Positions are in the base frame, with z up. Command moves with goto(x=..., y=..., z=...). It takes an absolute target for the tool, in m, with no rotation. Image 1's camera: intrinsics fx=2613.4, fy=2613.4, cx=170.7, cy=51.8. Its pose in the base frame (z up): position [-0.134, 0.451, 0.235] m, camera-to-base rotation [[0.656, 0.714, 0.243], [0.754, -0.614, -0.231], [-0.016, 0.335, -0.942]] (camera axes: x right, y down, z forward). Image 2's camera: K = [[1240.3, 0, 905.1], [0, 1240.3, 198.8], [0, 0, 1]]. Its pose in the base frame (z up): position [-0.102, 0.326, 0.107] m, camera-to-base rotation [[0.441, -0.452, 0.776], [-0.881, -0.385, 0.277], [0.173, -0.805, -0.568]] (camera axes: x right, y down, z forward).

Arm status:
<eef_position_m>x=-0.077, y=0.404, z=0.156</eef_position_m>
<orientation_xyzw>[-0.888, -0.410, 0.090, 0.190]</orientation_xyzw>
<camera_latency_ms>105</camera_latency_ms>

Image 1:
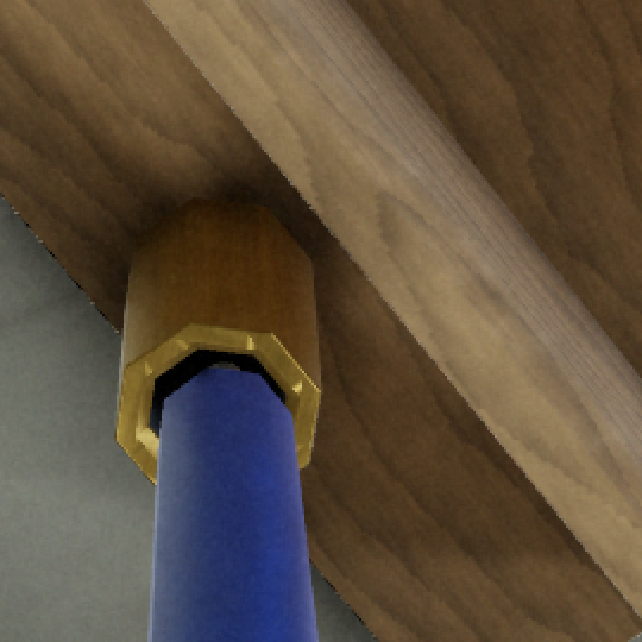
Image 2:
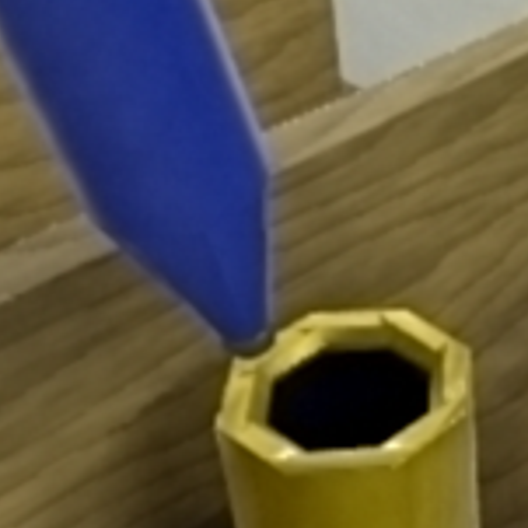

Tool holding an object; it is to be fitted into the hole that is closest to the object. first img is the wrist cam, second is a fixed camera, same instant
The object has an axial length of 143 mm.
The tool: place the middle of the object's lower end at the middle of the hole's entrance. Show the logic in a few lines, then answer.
Now at x=-0.077, y=0.404, z=0.156
Move by x=0.004, y=-0.004, z=-0.004
x: -0.077 + 0.004 = -0.073
y: 0.404 - 0.004 = 0.400
z: 0.156 - 0.004 = 0.152
=> goto(x=-0.073, y=0.400, z=0.152)
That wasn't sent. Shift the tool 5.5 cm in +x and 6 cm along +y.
goto(x=-0.022, y=0.464, z=0.156)
